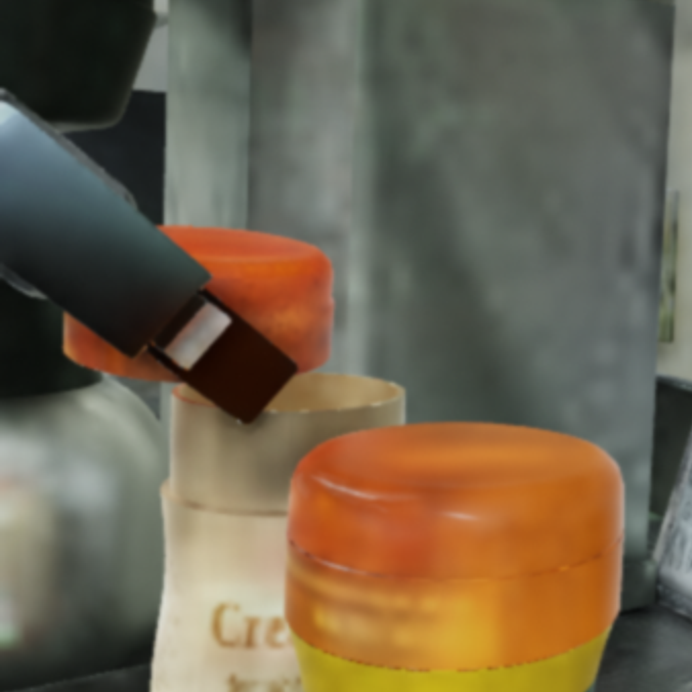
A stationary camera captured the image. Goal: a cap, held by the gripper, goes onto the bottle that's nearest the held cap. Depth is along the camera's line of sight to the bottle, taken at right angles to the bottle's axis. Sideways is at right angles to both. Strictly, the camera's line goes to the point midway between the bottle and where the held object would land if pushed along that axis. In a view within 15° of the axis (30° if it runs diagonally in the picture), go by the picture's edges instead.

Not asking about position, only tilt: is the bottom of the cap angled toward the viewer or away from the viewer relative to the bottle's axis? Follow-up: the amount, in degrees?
Away, 6°

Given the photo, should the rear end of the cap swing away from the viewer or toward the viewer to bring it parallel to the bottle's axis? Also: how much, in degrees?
Away, 6°

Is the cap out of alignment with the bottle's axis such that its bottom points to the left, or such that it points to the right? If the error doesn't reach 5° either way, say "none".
none

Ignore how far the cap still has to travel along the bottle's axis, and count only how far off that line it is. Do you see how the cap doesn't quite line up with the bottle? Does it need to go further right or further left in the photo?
It needs to go further right.
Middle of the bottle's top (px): (292, 389)
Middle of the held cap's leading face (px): (202, 349)
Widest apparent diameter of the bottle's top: 230 px
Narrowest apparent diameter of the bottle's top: 40 px
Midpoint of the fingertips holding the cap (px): (244, 372)
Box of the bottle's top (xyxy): [174, 371, 404, 411]
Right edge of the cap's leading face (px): (330, 353)
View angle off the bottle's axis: 80°
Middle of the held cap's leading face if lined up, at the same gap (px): (293, 350)
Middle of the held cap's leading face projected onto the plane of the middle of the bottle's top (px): (201, 389)
